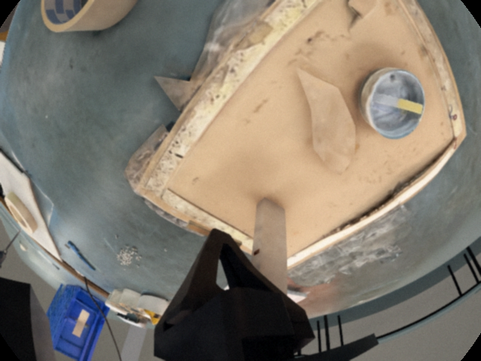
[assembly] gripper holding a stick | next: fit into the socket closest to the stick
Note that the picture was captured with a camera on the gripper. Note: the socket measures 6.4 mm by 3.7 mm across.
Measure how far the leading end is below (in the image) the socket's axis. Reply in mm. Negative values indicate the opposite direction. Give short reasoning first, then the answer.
Leading end at (240, 245), socket at (256, 252)
Gap along the axis ≈ 15.9 mm
Pushed straight in, it lands at (256, 252)
Its miss has a component of 0.3 px toward the bottom of the picture
Scale that way ≈ 1.26 px/mm
Offset = 0.3 / 1.26 = 0.2 mm
Final answer: 0.2

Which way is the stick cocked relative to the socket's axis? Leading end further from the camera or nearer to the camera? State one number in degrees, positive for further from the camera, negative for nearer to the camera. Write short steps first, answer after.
If it were straight, the stick would be seen about 65° from end-on
It's seen about 58° from end-on
Its rear end leans 65 - 58 = 7° nearer to the camera, so its leading end points further from the camera
Final answer: 7

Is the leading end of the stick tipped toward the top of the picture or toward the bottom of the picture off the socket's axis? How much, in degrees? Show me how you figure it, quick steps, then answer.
Leading end at (240, 245)
30 mm back along its center line: (205, 231)
If it were straight, that would be at (205, 227)
The difference has a component of 3.2 px toward the bottom of the picture
At about 1.42 px/mm, that's 3.2 / 1.42 = 2.3 mm
Its rear end leans asin(2.3 / 30) = 4° that way, so its leading end points toward the top of the picture
Final answer: 4° up

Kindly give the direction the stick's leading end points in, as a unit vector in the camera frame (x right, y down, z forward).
[0.79, 0.46, 0.40]

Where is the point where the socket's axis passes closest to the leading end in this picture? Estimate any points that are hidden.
(239, 244)

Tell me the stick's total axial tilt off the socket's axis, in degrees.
8
